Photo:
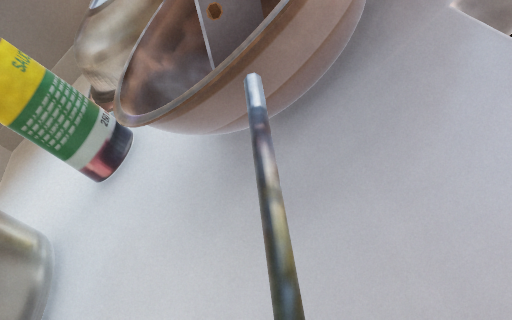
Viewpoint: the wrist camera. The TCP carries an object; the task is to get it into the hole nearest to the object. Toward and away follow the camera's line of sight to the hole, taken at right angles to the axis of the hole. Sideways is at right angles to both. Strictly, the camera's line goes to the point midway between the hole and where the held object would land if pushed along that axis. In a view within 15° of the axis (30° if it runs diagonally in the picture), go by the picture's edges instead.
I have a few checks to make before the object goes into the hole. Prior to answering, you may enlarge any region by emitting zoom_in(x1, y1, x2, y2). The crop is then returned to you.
zoom_in(130, 0, 310, 180)
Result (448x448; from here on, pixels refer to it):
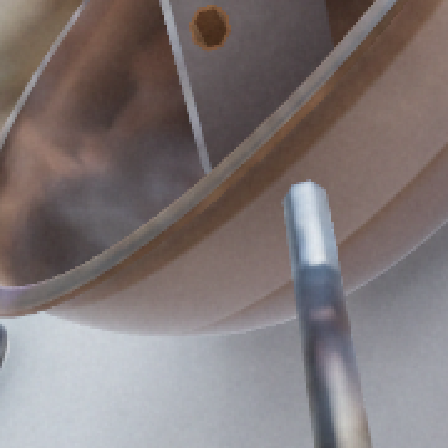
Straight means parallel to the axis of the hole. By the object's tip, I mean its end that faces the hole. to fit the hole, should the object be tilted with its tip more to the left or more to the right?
left
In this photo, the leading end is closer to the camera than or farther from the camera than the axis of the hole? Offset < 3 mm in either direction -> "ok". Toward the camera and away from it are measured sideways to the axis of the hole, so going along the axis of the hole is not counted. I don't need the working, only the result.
Closer
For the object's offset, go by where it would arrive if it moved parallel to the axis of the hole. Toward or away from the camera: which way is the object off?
Toward the camera
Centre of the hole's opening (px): (210, 28)
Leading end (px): (305, 203)
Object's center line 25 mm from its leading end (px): (316, 273)
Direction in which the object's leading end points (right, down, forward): [-0.07, -0.55, 0.83]
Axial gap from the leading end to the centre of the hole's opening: 120.9 mm
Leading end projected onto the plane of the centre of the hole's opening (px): (200, 15)
